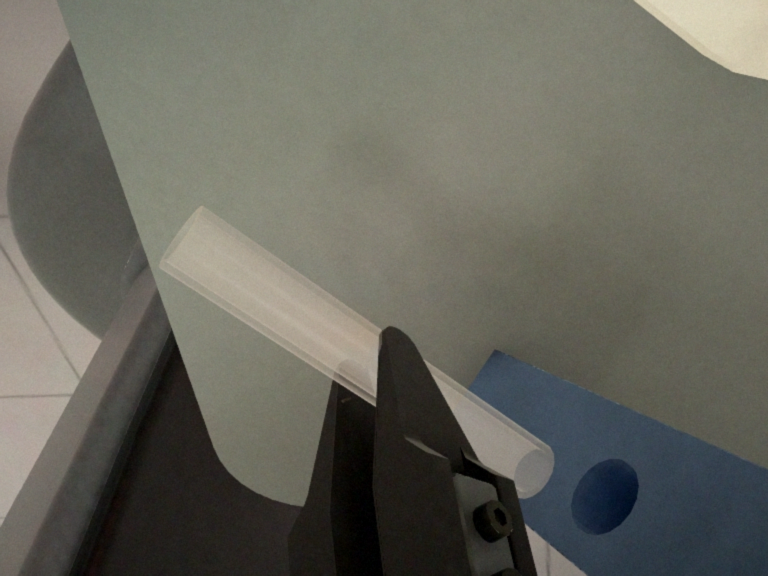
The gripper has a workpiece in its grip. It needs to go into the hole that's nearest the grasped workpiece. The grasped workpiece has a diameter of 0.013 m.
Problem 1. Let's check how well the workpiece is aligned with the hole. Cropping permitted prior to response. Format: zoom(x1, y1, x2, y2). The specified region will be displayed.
zoom(440, 276, 740, 576)
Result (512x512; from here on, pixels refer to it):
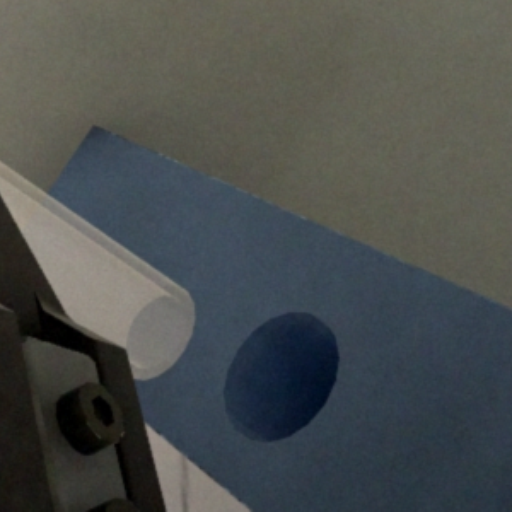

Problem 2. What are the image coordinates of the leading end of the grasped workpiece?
(155, 331)

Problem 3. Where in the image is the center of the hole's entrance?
(279, 375)

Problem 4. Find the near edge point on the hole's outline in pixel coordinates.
(324, 405)

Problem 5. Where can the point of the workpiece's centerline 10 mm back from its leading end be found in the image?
(99, 294)

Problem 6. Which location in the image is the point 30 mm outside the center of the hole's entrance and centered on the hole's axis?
(115, 257)

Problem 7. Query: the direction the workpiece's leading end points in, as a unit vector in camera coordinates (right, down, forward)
[0.76, 0.55, 0.36]

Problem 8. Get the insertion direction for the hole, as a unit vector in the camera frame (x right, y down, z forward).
[0.75, 0.56, 0.36]

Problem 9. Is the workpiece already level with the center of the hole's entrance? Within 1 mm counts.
No

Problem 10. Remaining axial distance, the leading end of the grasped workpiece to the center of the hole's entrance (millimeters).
15 mm

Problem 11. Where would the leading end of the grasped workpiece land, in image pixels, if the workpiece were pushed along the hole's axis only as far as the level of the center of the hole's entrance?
(233, 386)

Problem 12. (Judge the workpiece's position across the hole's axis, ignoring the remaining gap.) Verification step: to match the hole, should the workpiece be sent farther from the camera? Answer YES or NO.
NO

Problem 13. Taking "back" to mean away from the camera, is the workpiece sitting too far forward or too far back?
too far back

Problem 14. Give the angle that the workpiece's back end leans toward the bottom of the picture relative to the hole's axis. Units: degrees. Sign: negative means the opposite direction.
+1

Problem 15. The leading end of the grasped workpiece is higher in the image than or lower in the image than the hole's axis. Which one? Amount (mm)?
5 mm lower
